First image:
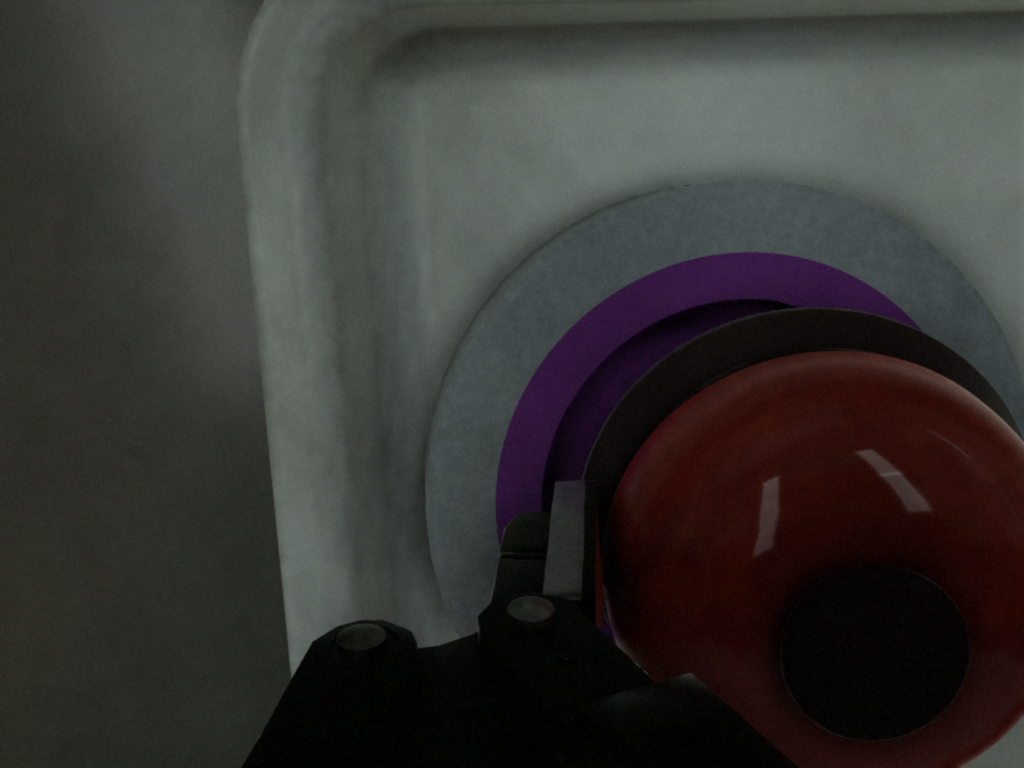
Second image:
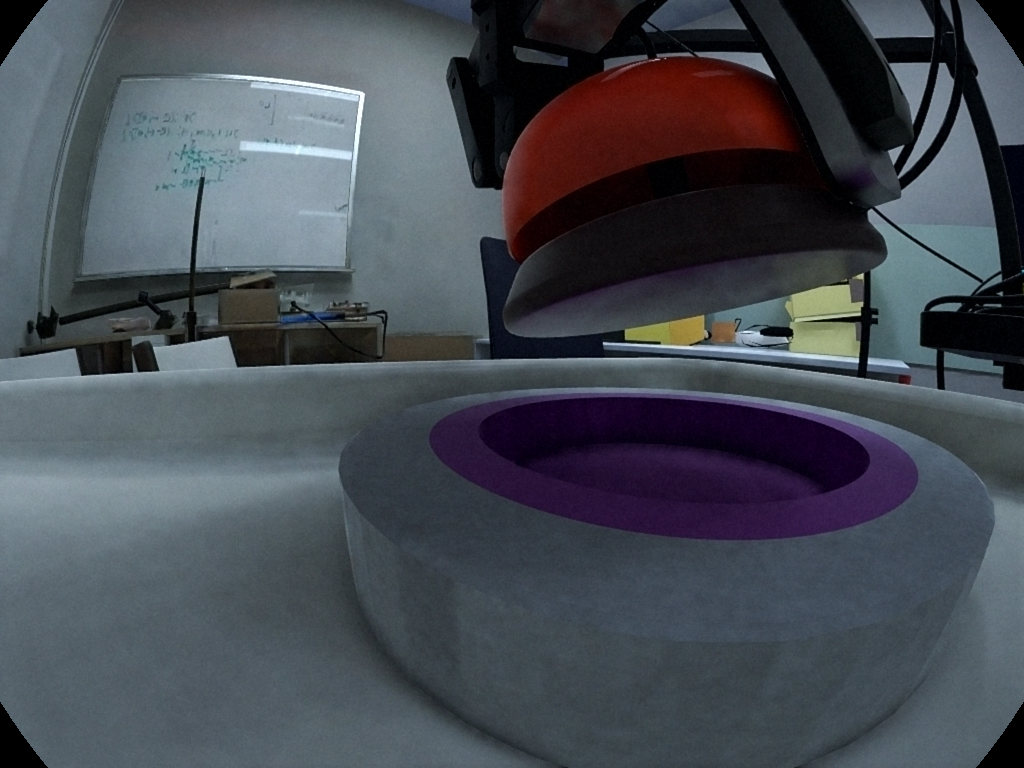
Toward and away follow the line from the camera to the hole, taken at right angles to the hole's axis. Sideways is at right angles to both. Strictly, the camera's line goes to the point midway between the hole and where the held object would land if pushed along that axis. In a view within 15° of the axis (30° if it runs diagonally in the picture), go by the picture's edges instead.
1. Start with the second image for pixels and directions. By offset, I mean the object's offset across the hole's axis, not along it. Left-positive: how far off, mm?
-3 mm

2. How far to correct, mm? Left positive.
3 mm

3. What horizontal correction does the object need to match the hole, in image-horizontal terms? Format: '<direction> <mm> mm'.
left 3 mm

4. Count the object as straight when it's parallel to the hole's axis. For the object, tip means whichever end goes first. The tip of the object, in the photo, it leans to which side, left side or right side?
right

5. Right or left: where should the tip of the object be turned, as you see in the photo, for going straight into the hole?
left

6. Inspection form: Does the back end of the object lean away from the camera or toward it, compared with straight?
The back end leans 2° away from the camera.
